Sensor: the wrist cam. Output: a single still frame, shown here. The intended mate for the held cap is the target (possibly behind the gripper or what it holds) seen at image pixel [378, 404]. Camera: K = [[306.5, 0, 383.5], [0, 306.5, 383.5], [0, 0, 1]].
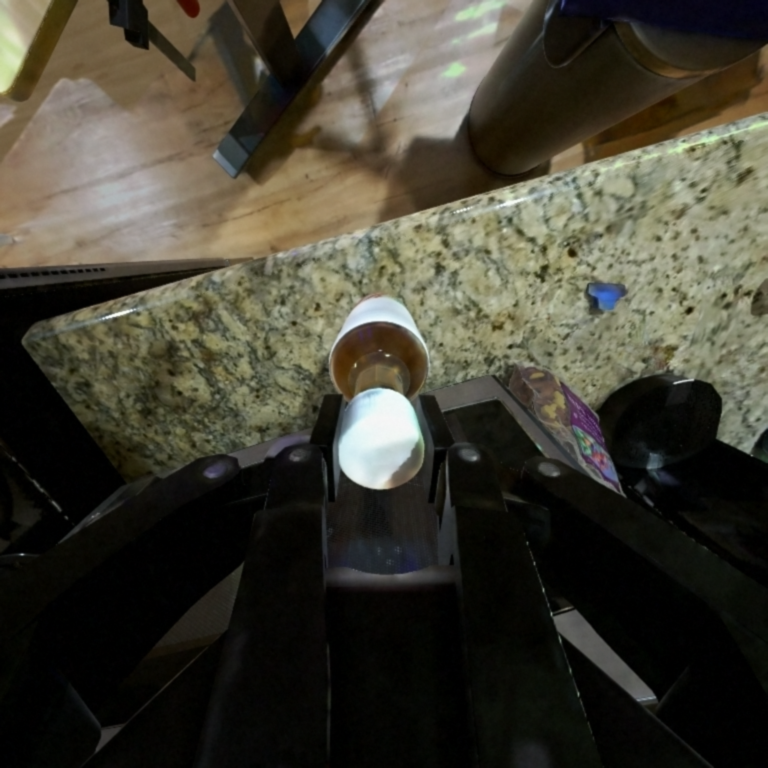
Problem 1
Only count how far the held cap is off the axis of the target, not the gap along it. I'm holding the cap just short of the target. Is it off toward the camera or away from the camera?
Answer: It's off toward the camera.
